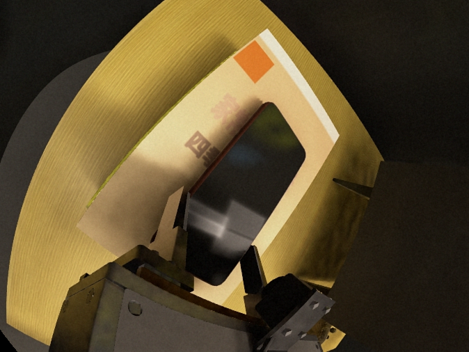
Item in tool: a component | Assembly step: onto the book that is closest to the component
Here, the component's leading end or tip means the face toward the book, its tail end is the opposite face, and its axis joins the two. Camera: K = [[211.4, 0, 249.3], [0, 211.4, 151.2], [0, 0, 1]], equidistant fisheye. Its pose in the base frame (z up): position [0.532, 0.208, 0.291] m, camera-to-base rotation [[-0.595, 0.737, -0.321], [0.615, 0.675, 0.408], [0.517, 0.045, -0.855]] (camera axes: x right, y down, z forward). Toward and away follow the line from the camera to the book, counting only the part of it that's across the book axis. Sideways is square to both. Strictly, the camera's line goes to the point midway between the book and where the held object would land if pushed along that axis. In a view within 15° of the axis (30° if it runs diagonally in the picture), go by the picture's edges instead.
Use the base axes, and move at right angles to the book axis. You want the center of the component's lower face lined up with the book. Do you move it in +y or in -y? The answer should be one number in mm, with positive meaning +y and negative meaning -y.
1

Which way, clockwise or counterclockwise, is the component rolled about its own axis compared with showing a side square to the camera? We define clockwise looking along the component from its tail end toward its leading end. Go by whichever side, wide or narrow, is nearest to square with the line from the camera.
Clockwise

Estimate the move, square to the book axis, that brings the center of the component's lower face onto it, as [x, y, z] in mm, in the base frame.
[-19.9, 0.6, 0.0]

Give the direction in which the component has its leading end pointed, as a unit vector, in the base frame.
[0.10, -0.05, -0.99]

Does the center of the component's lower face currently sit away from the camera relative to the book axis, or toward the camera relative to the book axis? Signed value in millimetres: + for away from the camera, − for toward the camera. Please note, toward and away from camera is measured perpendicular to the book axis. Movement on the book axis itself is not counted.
-8

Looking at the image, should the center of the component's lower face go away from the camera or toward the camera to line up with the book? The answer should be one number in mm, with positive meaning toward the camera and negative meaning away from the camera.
-8

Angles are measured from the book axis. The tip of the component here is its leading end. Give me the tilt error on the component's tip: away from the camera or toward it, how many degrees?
Toward the camera, 5°

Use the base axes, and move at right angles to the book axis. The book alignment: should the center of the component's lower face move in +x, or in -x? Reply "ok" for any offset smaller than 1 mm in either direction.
-x

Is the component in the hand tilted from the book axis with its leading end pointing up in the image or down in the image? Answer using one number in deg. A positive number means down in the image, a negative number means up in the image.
4

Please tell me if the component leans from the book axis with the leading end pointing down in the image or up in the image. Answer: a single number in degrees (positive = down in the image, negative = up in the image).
4

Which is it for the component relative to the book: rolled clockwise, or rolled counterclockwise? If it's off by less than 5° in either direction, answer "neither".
neither

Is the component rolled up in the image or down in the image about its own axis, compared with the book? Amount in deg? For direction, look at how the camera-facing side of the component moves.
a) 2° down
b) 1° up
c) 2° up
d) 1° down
c

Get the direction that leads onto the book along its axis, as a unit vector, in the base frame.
[0.00, 0.00, -1.00]

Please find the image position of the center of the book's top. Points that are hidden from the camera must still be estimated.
[242, 171]

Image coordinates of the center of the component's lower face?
[239, 192]

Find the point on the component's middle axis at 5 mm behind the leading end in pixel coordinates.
[243, 193]

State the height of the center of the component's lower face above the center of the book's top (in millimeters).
22 mm

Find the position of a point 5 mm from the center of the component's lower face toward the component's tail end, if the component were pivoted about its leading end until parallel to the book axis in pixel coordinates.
[242, 193]
